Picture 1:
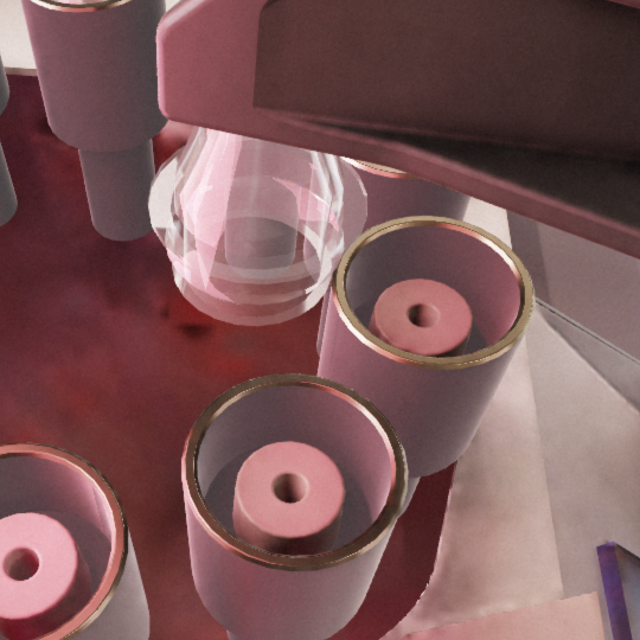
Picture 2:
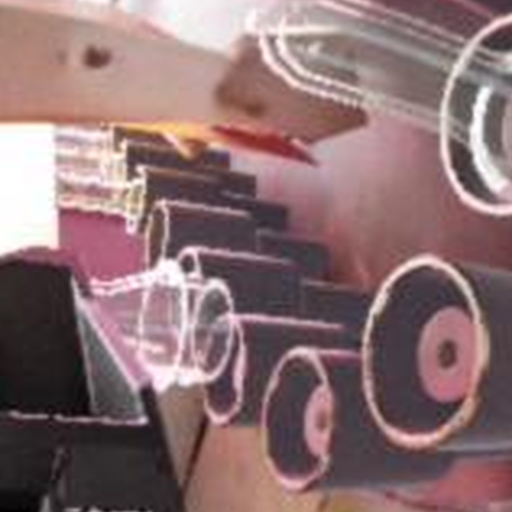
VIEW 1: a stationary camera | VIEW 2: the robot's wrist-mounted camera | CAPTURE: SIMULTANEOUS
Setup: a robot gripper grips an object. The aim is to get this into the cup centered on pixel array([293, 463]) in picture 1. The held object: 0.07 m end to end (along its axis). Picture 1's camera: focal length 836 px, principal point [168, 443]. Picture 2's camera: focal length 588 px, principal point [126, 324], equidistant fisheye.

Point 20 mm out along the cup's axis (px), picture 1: [302, 401]
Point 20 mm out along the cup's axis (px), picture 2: [225, 418]
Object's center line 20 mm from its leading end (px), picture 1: [260, 161]
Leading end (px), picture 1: [251, 264]
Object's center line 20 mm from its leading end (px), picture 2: [131, 322]

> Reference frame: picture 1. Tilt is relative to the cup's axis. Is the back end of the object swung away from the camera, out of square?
Yes

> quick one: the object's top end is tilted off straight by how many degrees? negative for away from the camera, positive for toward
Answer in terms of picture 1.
-2.1°
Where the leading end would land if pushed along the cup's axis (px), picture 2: [309, 340]
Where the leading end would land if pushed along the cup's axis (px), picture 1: [248, 366]
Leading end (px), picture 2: [210, 330]

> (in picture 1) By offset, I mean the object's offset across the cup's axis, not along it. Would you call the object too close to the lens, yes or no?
No

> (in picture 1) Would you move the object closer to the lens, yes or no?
Yes

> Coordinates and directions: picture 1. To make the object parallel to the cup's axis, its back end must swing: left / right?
Left

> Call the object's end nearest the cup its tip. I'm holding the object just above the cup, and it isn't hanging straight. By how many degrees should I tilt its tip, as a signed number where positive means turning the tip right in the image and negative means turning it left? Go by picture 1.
1.9°
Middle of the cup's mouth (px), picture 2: [293, 420]
